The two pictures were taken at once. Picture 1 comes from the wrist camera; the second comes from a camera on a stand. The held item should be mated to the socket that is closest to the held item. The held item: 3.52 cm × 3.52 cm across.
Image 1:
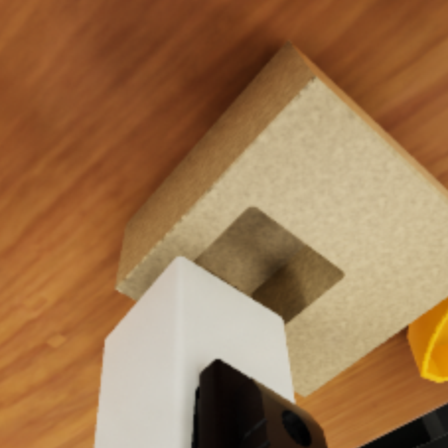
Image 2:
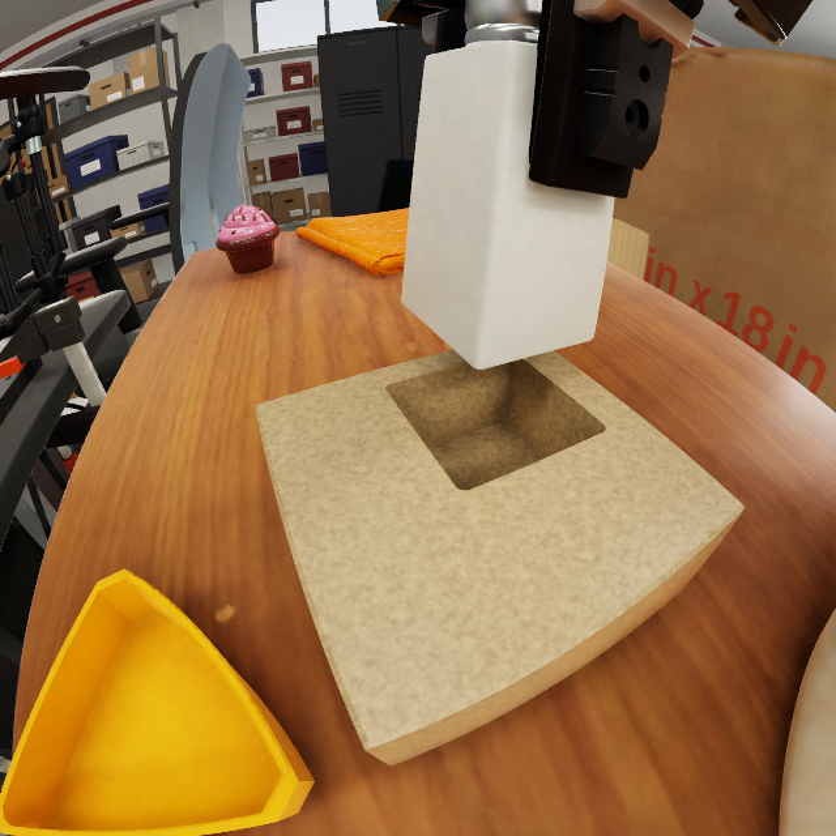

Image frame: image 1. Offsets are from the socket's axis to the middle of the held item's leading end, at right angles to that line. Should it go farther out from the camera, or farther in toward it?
Farther in toward the camera, 3.6 mm.

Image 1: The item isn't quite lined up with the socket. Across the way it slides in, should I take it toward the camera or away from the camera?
toward

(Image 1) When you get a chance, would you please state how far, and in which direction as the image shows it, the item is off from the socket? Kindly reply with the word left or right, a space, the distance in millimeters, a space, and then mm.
left 18.4 mm

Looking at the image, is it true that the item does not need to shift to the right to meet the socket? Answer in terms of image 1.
No

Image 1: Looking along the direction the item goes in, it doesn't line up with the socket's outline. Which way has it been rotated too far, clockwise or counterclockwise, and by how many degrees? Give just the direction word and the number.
counterclockwise 2.4

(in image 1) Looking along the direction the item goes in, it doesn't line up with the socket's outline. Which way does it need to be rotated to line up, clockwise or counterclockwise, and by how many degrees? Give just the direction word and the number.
clockwise 2.4

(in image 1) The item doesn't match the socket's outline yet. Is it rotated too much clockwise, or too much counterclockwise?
It's rotated too much counterclockwise.

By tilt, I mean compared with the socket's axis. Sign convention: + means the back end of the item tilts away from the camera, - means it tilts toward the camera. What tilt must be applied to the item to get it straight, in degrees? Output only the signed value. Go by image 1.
+3.9
